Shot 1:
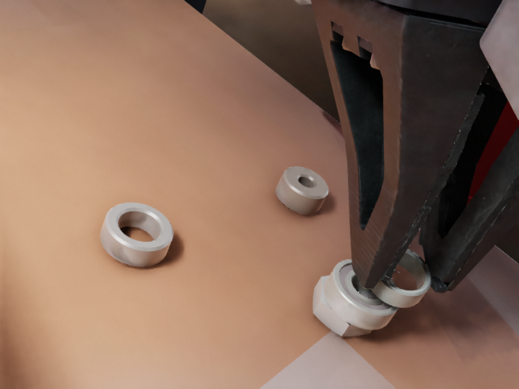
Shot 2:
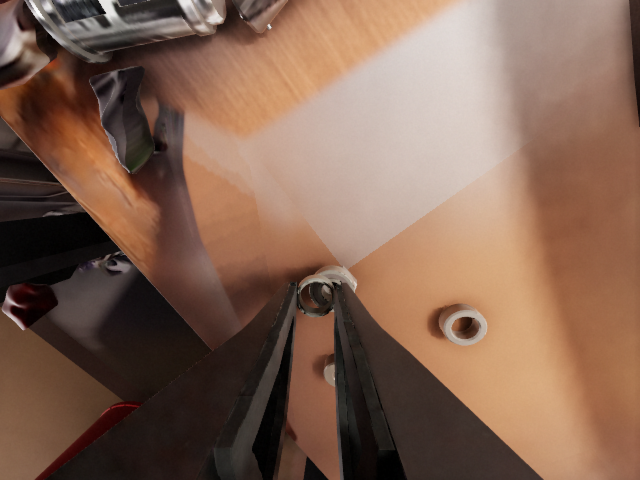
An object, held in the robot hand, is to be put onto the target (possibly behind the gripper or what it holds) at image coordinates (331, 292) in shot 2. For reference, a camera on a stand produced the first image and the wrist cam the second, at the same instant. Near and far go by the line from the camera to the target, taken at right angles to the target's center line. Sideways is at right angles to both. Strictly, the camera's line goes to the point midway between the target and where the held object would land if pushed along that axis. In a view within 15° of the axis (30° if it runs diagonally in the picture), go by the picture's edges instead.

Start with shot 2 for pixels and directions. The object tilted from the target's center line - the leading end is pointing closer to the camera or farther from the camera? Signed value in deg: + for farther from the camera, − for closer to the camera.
9
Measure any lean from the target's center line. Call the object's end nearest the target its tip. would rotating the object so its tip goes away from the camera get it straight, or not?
no
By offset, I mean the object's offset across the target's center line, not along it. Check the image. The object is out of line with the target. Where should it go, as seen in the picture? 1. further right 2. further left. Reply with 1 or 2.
1
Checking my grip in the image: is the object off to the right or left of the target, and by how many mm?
Left, 7 mm
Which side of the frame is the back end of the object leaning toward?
Right
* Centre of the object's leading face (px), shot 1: (393, 283)
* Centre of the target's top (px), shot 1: (367, 285)
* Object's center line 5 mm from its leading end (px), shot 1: (400, 272)
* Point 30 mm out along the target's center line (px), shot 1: (416, 208)
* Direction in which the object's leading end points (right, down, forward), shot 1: [-0.26, 0.66, 0.70]
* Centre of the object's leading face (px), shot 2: (316, 292)
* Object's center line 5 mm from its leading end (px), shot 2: (315, 296)
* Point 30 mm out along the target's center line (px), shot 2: (326, 333)
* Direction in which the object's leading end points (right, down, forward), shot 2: [0.01, -0.11, 0.99]
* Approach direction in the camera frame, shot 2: [0.12, -0.25, 0.96]
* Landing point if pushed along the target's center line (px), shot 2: (316, 290)
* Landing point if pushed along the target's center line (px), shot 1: (389, 289)
